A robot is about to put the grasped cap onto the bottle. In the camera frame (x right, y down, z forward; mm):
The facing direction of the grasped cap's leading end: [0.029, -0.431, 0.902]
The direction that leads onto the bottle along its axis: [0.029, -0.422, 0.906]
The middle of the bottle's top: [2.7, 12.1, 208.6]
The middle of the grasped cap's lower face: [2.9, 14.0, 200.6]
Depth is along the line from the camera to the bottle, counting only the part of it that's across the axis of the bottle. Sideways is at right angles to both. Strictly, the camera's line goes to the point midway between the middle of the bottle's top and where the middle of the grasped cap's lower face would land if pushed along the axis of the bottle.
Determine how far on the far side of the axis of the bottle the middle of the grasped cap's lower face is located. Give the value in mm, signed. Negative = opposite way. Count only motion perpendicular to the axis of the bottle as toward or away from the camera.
-1.7
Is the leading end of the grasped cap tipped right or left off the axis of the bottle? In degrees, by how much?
0°
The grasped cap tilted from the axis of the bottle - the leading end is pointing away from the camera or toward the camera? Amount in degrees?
Toward, 1°
